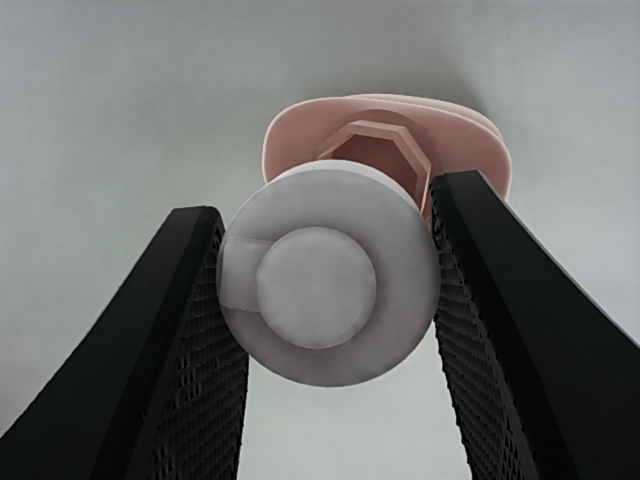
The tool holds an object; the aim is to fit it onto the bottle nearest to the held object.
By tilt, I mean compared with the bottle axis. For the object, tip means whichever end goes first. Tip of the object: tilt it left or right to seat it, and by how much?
Right by 8°
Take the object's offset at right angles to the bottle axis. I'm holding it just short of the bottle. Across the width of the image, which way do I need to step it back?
To the right.
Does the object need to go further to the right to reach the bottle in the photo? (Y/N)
Y
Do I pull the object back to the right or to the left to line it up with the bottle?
right
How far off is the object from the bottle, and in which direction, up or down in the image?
7 mm down
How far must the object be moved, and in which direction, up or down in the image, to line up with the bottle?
7 mm up
